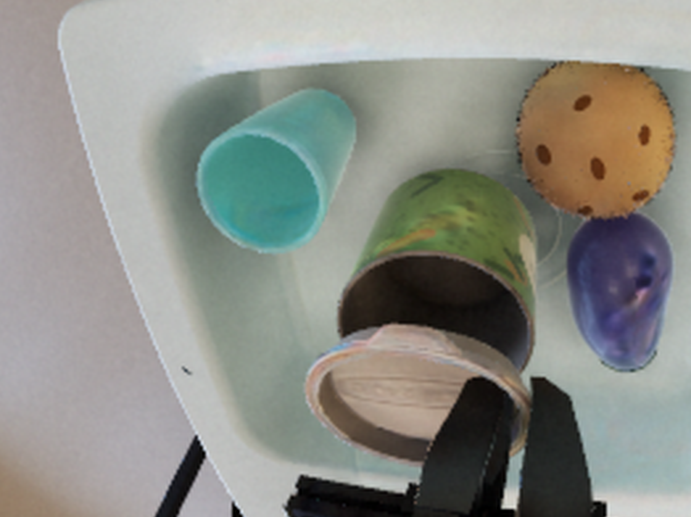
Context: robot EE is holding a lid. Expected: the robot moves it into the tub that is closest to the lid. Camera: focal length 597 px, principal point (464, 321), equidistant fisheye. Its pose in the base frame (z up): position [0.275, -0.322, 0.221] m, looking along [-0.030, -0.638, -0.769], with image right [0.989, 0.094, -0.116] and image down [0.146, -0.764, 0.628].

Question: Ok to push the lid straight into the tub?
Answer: Not yet. Tilt the lid's back end 10° to the near side, pivoting on its leading end. Move the lid 0.7 mm left. Then push it straight in.

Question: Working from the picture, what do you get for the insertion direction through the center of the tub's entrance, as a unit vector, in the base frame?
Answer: [0.00, 0.00, -1.00]

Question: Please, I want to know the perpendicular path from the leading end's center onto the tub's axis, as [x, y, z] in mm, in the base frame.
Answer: [-0.7, 0.3, 0.0]

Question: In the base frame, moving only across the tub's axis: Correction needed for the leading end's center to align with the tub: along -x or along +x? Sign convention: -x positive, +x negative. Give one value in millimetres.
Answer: 0.7
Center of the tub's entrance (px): (433, 335)
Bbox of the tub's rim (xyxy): [341, 254, 529, 401]
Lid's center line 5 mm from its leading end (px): (421, 401)
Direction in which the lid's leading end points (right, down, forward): [0.13, -0.75, 0.65]
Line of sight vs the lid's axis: 57°
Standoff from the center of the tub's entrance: 22.1 mm
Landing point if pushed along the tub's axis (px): (435, 336)
